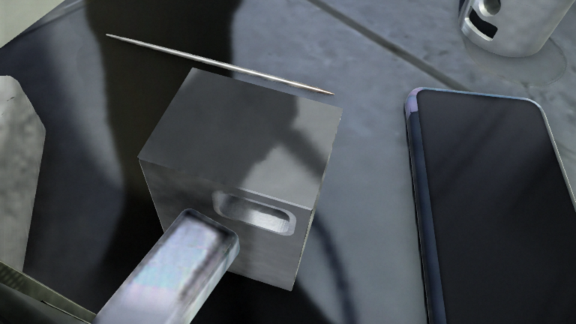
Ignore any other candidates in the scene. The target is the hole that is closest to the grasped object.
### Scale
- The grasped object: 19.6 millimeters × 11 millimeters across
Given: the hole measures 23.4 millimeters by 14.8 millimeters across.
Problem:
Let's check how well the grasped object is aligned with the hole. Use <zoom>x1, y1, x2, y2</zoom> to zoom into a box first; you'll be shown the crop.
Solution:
<zoom>70, 44, 350, 324</zoom>
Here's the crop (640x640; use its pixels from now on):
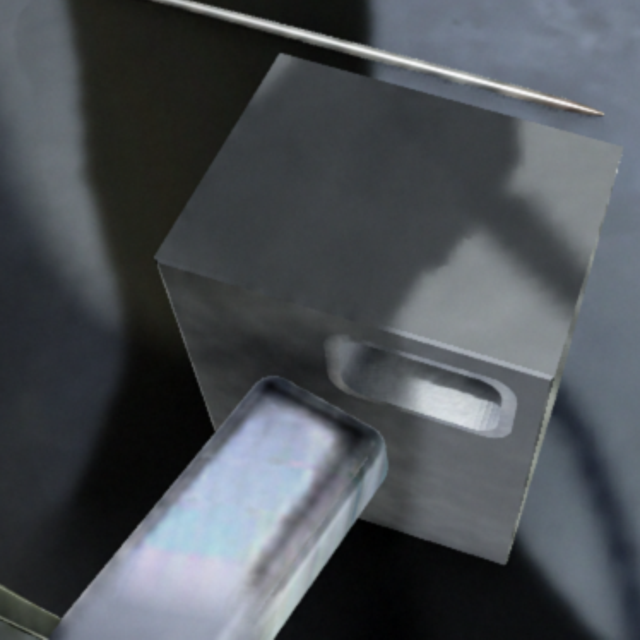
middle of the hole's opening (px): [419, 388]
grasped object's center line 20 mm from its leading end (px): [234, 544]
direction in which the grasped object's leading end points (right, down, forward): [0.50, -0.70, 0.51]
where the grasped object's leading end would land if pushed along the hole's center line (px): [359, 353]
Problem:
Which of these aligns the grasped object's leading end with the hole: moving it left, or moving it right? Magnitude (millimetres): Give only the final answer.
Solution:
9.3 mm right
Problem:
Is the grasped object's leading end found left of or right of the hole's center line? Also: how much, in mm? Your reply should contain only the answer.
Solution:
9.3 mm left
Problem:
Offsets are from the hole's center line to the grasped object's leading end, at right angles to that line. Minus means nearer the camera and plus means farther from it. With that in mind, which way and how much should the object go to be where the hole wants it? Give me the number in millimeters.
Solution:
+2.7 mm
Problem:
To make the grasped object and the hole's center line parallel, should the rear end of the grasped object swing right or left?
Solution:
right
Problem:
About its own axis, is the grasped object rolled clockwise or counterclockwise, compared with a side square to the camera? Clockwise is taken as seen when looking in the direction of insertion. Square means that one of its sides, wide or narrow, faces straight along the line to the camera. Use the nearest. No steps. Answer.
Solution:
counterclockwise
